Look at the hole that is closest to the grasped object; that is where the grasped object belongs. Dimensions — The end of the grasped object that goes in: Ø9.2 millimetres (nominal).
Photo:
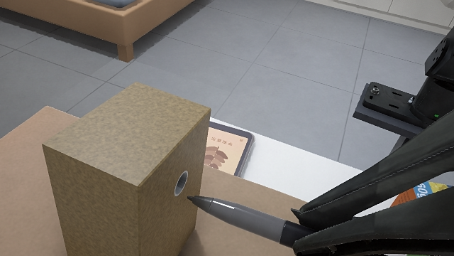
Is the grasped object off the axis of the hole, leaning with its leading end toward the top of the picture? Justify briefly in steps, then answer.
Leading end at [186, 196]
30 mm back along its center line: [252, 220]
If it were straight, that would be at [250, 224]
The difference has a component of 4.3 px toward the top of the picture
At about 2.49 px/mm, that's 4.3 / 2.49 = 1.7 mm
Its tail end leans asin(1.7 / 30) = 3° that way, so its leading end points toward the bottom of the picture
Final answer: No
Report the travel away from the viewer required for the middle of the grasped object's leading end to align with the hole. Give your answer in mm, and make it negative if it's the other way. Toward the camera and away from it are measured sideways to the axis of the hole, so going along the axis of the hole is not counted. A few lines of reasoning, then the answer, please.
Leading end at [186, 196], hole at [181, 183]
Gap along the axis ≈ 4.3 mm
Pushed straight in, it lands at [178, 193]
Its miss has a component of 1.2 px away from the viewer
Scale that way ≈ 0.68 px/mm
Offset = 1.2 / 0.68 = 1.8 mm
Final answer: -1.8
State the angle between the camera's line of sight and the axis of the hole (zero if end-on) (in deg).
72°
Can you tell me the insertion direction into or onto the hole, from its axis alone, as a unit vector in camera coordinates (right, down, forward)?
[-0.91, -0.33, 0.24]
